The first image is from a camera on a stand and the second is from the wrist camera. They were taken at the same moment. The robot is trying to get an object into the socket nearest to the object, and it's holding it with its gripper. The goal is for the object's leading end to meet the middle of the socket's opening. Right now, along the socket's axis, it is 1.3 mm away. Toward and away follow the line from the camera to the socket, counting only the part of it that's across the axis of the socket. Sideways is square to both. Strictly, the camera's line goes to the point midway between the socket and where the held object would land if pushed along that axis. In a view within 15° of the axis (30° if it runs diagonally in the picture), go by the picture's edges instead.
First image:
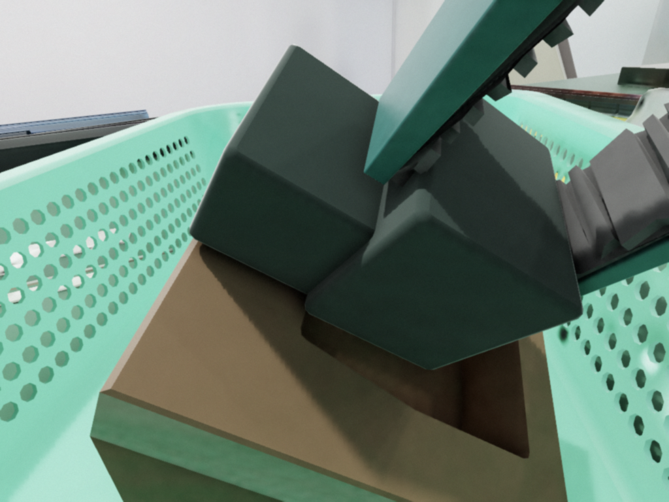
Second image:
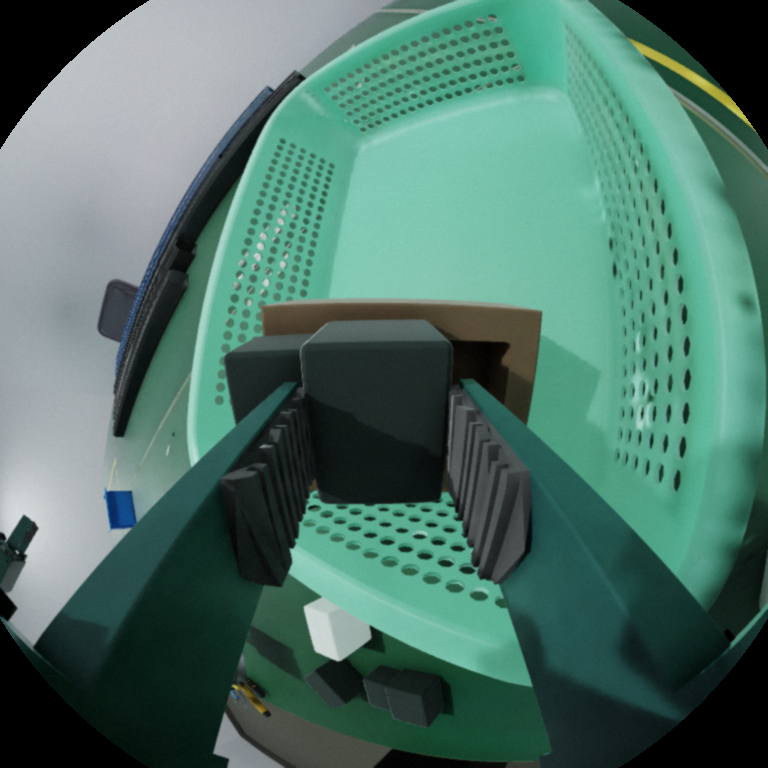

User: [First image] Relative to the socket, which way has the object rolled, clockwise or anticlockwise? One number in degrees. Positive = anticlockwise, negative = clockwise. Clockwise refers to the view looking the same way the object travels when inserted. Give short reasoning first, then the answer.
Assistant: Across its leading end, its midline runs from (221, 174) to (435, 292)
Matched to the socket, that would run from (222, 172) to (435, 294)
So it's rolled about 1° anticlockwise
=> 1

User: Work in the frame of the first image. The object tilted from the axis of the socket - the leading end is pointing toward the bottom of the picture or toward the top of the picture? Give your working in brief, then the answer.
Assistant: Leading end at (338, 238)
20 mm back along its center line: (386, 192)
If it were straight, that would be at (385, 189)
The difference has a component of 3.1 px toward the bottom of the picture
At about 4.73 px/mm, that's 3.1 / 4.73 = 0.7 mm
Its tail end leans asin(0.7 / 20) = 2° that way, so its leading end points toward the top of the picture
=> up

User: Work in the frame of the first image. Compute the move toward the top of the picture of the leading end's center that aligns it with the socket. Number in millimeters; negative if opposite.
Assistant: -29.4

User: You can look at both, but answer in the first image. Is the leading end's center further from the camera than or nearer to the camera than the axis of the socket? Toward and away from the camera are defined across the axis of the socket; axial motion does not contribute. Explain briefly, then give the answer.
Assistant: The first image: leading end at (338, 238), socket at (429, 318)
The second image: leading end at (340, 384), socket at (423, 404)
Let g be the gap along the axis, d the offset away from the first image's camera, and s the offset downward in the first image
s ≈ -29.4 mm
In the first image it looks -9.0 mm out along the axis: 0.75 g + 0.65 d + 0.12 s = -9.0
In the second image it looks -15.0 mm out along the axis: 0.38 g - 0.58 d + 0.72 s = -15.0
Solving: g = 1.2 mm, d = -9.8 mm
=> nearer

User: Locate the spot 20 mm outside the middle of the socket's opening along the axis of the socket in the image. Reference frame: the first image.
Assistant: (489, 284)

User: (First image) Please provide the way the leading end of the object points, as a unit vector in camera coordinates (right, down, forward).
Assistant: [-0.50, 0.46, 0.74]

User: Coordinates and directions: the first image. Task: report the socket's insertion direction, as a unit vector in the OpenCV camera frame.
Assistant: [-0.48, 0.49, 0.73]

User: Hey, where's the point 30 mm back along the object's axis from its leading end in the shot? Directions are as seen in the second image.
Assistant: (328, 421)

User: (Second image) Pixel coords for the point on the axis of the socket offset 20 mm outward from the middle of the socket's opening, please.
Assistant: (430, 427)

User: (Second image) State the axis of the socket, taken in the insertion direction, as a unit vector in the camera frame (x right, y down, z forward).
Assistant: [0.01, -0.31, 0.95]

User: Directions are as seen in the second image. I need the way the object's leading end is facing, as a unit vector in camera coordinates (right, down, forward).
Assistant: [-0.01, -0.33, 0.94]

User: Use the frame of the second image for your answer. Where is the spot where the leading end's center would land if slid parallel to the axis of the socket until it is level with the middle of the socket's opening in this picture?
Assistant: (341, 383)

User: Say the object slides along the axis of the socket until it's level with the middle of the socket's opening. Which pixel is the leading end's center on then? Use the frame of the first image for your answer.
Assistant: (335, 241)

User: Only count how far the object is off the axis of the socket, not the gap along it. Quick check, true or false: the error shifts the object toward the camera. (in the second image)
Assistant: True

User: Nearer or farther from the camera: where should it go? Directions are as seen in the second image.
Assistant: farther
